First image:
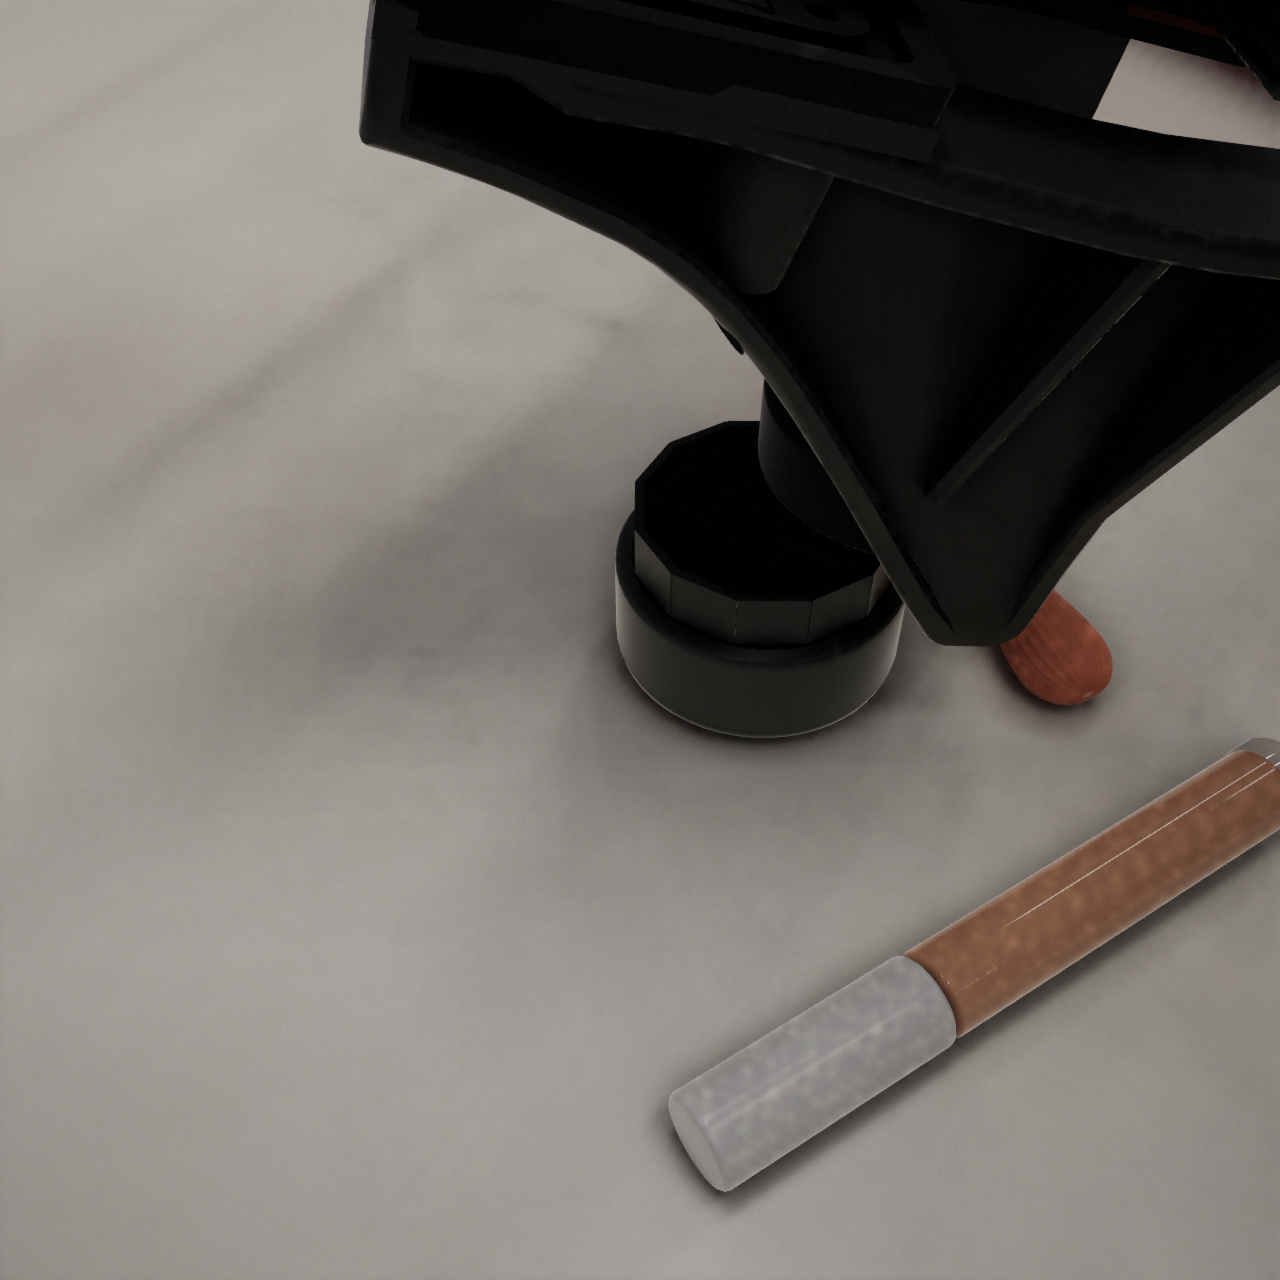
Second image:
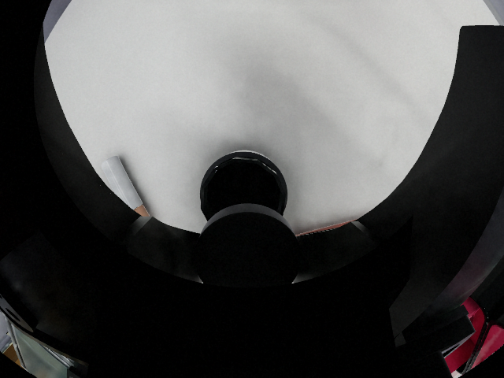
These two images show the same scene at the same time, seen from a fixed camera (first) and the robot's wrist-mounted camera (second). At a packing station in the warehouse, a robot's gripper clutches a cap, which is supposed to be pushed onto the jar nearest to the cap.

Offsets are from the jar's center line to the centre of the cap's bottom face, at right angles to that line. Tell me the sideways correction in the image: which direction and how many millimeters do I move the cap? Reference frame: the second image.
Left, 4 mm

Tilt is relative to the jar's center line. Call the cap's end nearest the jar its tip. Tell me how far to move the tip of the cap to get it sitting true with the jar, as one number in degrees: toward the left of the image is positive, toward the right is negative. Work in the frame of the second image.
-2°

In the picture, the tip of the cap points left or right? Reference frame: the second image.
left

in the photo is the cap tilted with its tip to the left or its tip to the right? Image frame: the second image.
left

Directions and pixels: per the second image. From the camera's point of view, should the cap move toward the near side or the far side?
Toward the near side.

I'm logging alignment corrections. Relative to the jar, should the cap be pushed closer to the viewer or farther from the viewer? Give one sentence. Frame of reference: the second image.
It should be pushed closer to the viewer.
